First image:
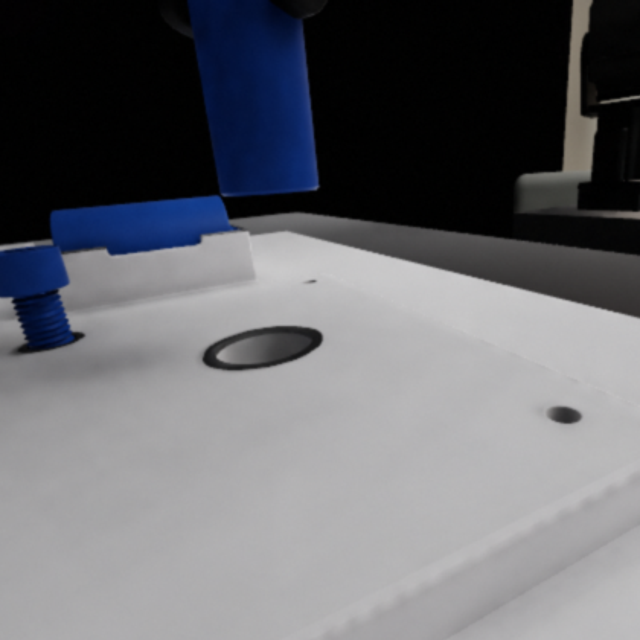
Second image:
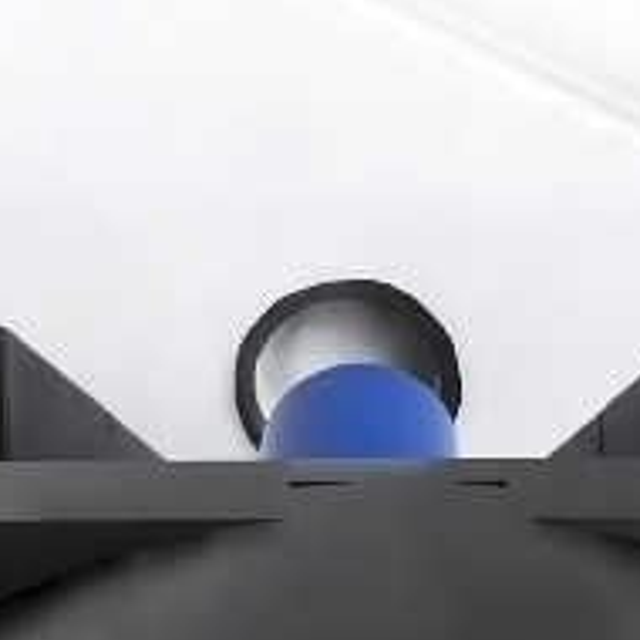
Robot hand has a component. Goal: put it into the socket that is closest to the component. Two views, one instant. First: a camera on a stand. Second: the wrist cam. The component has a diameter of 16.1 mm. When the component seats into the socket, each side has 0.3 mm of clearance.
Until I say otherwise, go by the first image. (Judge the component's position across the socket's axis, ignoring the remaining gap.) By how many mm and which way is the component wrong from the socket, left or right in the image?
5.2 mm right
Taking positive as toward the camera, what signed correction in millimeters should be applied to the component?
+2.0 mm
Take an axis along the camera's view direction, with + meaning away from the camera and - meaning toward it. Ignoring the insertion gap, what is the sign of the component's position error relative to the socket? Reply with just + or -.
+
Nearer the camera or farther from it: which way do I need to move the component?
Nearer the camera.
